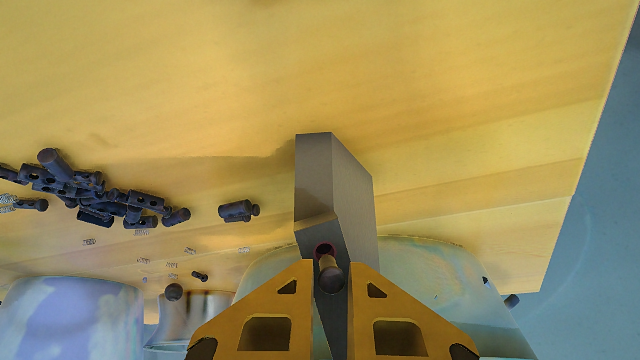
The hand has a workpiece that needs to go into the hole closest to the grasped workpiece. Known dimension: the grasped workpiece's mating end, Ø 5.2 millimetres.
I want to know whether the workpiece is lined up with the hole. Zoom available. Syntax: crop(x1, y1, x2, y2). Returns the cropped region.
crop(280, 200, 380, 300)
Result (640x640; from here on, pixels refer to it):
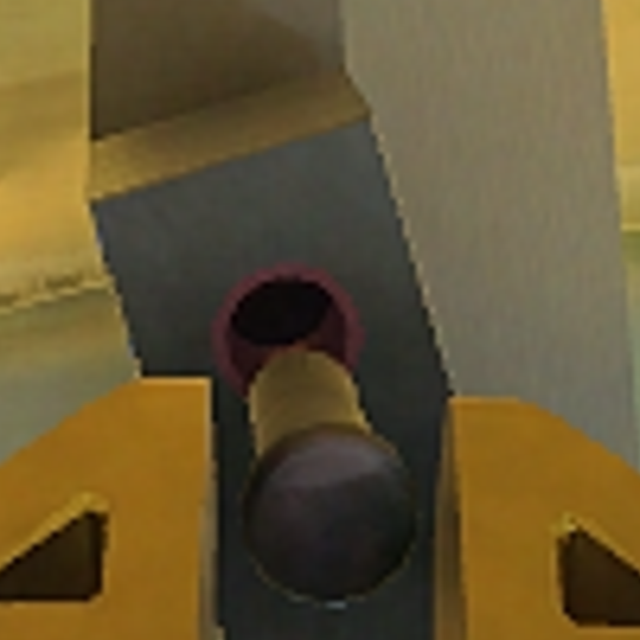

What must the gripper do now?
It's lined up and straight, so guide it straight in.
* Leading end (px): (301, 400)
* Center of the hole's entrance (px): (287, 337)
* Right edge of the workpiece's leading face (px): (356, 399)
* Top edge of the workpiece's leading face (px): (301, 346)
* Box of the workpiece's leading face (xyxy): [248, 346, 355, 453]
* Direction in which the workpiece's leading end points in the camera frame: [-0.06, -0.09, 0.99]

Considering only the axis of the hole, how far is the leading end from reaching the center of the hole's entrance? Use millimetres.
Hard to tell from nearly end-on: about 6 to 21 mm. A look from the side would settle it.
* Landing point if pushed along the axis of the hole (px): (284, 334)
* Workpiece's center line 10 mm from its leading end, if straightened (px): (318, 463)
